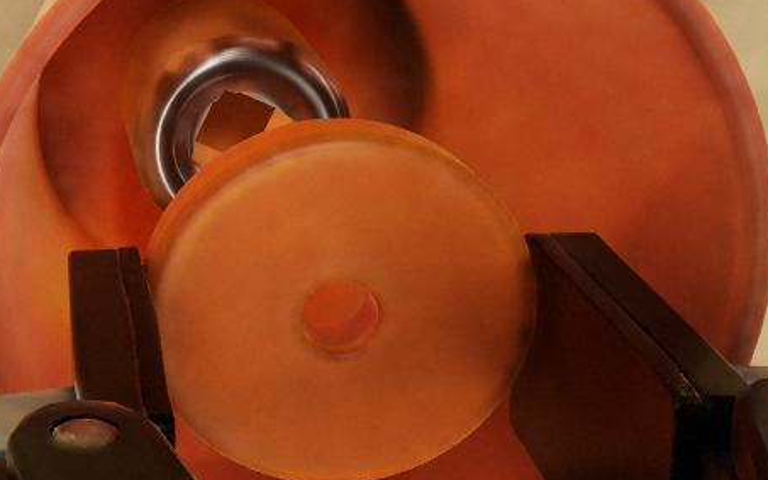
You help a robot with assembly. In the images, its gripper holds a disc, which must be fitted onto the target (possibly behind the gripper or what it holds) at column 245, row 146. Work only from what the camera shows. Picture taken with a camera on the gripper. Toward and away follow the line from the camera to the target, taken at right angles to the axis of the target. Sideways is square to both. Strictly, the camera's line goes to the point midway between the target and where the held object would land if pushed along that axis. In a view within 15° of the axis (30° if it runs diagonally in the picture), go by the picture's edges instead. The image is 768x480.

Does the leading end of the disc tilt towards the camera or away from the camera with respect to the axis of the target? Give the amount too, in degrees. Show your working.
If it were straight, the disc would be seen about 22° from end-on
It's seen about 25° from end-on
Its back end leans 25 - 22 = 3° away from the camera, so its leading end points towards the camera
Final answer: Towards, 3°
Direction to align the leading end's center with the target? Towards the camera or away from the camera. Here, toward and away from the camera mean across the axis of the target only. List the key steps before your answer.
Leading end at (325, 289), target at (245, 146)
Gap along the axis ≈ 42.4 mm
Pushed straight on, it lands at (260, 177)
Its miss has a component of 34.1 px away from the camera
Scale that way ≈ 7.72 px/mm
Offset = 34.1 / 7.72 = 4.4 mm
Final answer: Towards
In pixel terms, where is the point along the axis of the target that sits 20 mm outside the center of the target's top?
(270, 190)
